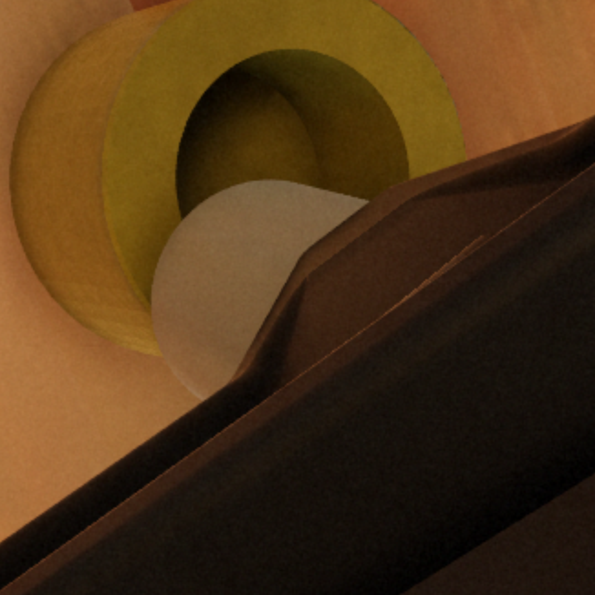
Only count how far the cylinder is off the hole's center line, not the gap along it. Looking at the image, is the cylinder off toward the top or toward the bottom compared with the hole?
It's off toward the bottom of the image.
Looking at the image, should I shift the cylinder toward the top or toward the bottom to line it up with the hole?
Shift it toward the top of the image.
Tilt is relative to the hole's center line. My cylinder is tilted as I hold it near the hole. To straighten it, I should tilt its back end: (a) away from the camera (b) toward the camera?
a
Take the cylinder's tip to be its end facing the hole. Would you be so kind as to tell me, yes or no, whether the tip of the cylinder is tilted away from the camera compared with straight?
Yes
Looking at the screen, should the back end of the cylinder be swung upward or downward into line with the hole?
upward
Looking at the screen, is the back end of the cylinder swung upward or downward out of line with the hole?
downward
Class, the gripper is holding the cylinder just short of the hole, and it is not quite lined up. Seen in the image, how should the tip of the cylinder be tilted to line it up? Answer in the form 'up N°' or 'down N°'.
down 6°
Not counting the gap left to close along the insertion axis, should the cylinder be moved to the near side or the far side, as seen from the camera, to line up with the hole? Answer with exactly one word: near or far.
far
